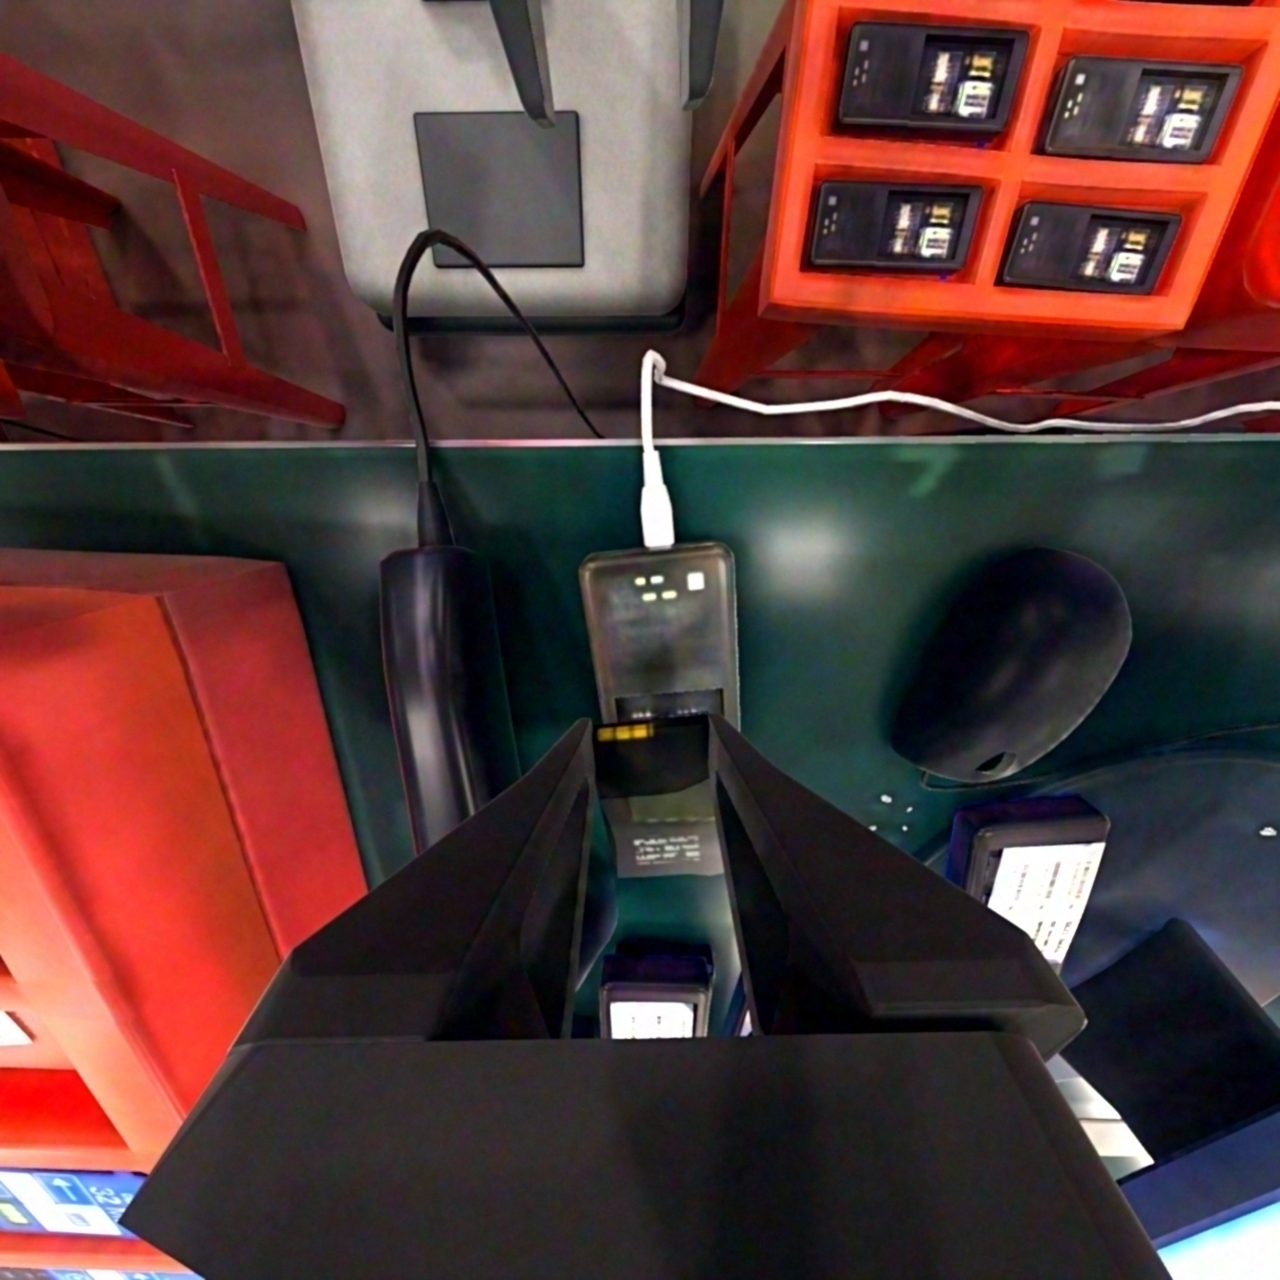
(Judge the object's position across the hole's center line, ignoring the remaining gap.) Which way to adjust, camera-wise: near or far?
Far.
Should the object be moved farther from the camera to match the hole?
Yes
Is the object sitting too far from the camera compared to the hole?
No
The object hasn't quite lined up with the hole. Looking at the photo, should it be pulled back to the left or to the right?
It should be pulled back to the right.
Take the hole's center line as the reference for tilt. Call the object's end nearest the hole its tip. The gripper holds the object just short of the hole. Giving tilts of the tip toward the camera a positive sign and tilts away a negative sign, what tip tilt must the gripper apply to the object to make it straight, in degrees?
-6°
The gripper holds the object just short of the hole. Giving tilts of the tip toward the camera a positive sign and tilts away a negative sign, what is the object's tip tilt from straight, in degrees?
+6°
